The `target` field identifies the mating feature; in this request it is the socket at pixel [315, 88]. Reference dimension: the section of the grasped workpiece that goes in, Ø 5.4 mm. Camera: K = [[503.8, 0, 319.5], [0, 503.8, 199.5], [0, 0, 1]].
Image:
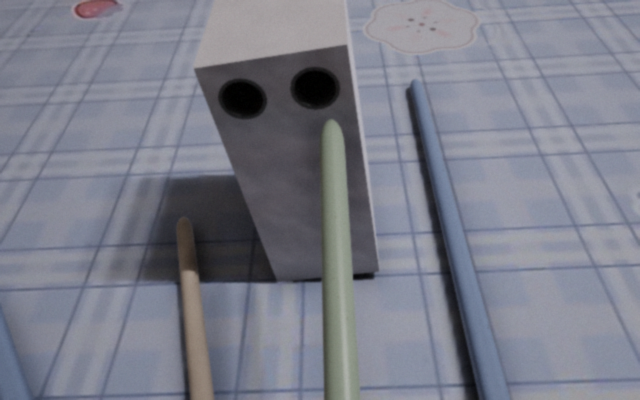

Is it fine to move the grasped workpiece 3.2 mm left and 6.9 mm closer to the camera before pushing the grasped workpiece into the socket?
No. Swing the grasped workpiece's back end 14 deg closer to the camera, pivoting on its leading end. Then make that move, and slide it straight in.
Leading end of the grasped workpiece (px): (330, 120)
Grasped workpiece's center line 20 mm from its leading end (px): (334, 200)
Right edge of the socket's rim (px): (336, 88)
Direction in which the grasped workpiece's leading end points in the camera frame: [-0.02, -0.86, 0.51]
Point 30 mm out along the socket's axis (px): (314, 190)
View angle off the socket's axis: 33 deg
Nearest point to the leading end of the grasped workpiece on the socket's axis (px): (315, 93)
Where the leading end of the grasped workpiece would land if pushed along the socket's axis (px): (330, 116)
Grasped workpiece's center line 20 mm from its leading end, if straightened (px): (333, 184)
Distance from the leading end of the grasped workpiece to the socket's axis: 7.7 mm
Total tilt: 14 deg
